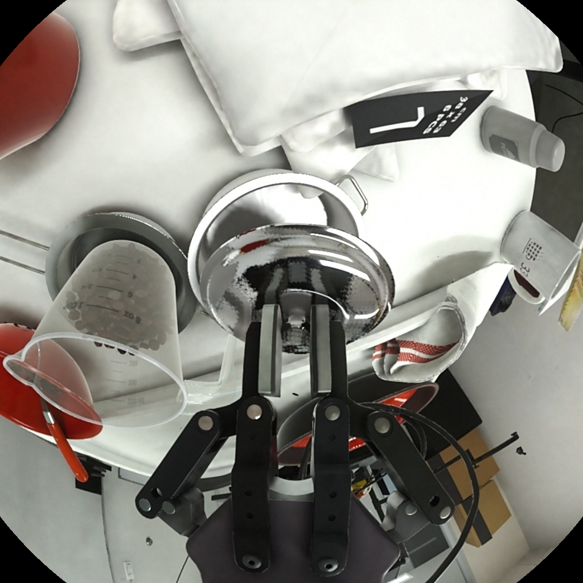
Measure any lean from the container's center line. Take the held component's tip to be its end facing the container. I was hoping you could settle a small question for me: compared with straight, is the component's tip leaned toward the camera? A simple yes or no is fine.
Yes
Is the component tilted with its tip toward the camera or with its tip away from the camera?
It's tilted 2° with its tip toward the camera.
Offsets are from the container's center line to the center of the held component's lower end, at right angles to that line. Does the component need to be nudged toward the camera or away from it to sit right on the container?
Toward it
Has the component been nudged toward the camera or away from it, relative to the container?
Away from it
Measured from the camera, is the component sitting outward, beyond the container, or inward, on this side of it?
Outward
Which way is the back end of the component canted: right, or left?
It's canted left.
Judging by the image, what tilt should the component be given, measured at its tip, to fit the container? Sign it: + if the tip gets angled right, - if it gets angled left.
-20°
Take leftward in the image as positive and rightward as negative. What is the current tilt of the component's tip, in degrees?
-20°
